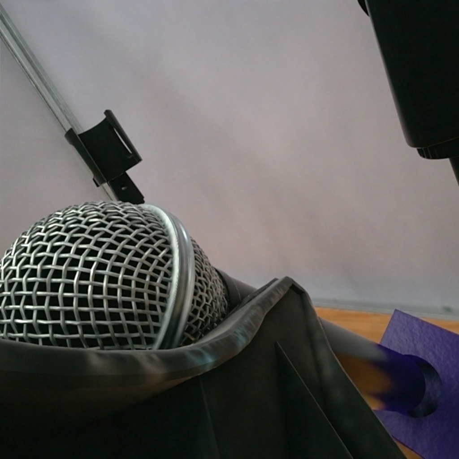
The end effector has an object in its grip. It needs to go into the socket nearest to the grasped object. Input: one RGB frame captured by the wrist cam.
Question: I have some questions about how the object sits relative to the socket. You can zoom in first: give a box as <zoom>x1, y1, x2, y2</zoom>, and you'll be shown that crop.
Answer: <zoom>299, 290, 459, 450</zoom>
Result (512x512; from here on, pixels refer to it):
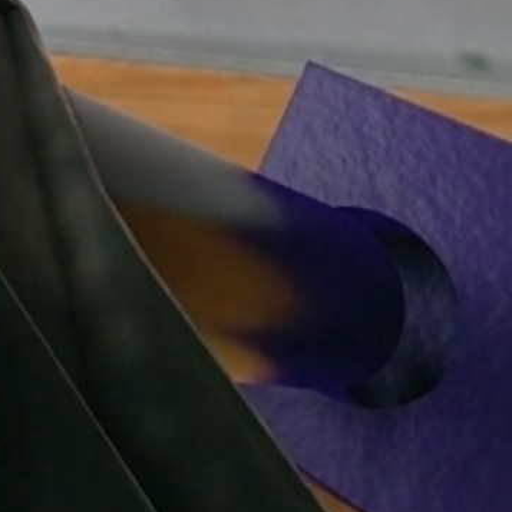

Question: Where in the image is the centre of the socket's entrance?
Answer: (354, 302)

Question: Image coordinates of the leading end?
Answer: (309, 292)

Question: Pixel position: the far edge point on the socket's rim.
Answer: (264, 259)

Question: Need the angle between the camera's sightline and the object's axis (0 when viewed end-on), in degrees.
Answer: 18 degrees

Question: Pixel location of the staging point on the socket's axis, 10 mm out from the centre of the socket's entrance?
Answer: (338, 295)

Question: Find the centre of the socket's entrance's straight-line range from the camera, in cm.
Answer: 27.9 cm

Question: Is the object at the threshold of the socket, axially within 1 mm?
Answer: no

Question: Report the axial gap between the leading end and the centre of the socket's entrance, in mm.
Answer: 16.4 mm

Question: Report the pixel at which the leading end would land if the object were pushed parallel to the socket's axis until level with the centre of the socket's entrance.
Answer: (336, 305)

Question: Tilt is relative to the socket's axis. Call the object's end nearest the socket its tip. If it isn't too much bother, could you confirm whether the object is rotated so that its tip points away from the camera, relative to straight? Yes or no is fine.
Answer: Yes

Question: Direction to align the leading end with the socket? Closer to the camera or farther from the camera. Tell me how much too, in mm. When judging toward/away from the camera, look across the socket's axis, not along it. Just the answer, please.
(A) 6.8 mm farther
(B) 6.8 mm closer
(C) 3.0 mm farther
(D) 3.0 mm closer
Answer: D

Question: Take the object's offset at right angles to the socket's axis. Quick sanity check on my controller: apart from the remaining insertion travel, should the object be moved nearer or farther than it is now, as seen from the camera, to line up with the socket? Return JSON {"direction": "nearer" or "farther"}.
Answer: {"direction": "nearer"}
